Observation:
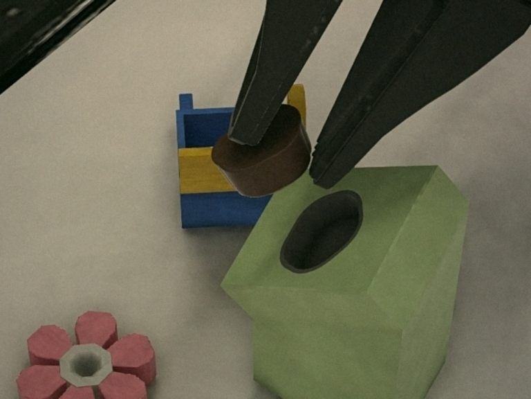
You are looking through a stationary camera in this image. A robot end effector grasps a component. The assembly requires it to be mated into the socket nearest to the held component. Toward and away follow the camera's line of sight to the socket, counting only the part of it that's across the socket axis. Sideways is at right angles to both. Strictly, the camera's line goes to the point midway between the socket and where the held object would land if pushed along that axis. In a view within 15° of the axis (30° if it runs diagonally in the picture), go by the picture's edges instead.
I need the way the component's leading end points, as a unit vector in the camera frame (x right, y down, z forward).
[0.40, 0.73, 0.56]
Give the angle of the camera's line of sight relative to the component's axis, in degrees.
57 deg
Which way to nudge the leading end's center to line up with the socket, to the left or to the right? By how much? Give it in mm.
Left, 1.4 mm
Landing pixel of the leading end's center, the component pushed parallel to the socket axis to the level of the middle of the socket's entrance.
[330, 233]
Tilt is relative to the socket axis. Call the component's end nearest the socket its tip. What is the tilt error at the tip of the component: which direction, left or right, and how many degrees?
Left, 12°
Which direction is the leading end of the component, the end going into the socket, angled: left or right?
left
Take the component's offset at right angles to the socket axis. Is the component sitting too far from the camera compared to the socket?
No
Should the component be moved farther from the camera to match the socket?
Yes
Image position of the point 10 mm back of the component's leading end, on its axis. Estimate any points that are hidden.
[264, 151]
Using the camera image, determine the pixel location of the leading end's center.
[278, 177]
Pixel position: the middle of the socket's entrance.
[321, 231]
